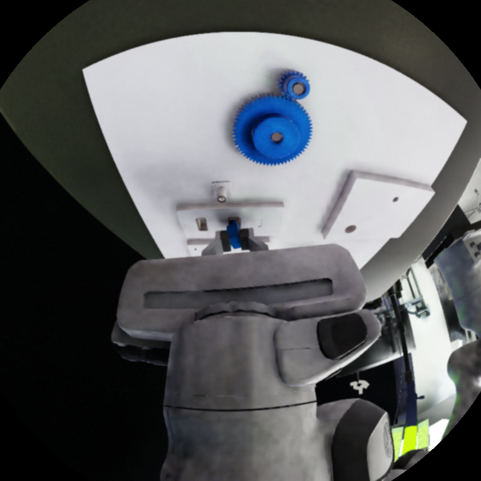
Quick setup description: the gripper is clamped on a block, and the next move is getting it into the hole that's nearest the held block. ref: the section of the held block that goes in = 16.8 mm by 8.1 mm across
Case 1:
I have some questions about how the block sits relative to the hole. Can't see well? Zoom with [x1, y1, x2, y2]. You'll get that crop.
[180, 180, 280, 280]
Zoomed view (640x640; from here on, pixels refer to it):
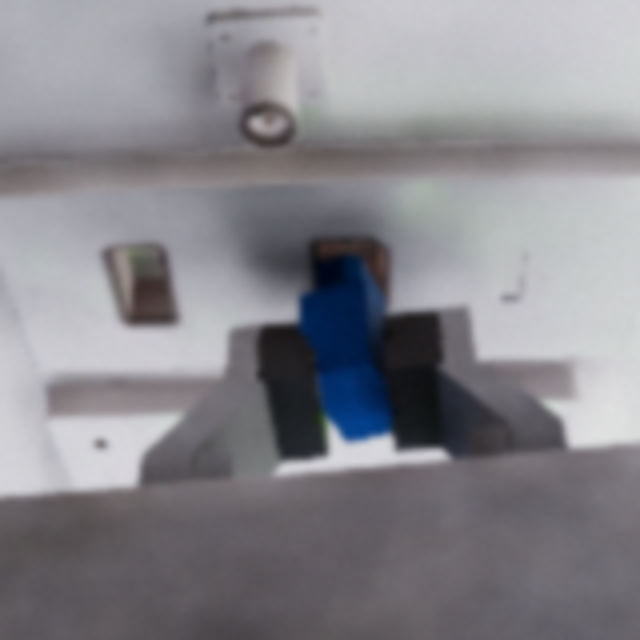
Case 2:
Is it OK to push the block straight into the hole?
Not yet. Twist the block 19° clockwise, as seen from its tail end. Then push it straight in.
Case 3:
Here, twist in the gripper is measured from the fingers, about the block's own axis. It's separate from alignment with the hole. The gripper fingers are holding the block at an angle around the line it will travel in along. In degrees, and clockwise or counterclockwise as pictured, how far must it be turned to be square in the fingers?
15 degrees, clockwise
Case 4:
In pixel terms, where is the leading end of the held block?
(352, 284)
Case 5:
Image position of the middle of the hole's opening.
(352, 280)
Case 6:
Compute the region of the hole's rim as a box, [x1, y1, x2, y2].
[317, 242, 384, 315]
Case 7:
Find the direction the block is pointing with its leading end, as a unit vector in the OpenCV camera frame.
[-0.06, -0.82, 0.57]
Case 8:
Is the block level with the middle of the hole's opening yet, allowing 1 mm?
Yes
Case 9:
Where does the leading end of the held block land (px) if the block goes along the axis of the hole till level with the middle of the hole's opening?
(352, 282)
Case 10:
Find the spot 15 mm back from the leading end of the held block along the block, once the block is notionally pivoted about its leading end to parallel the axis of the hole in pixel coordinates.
(354, 352)
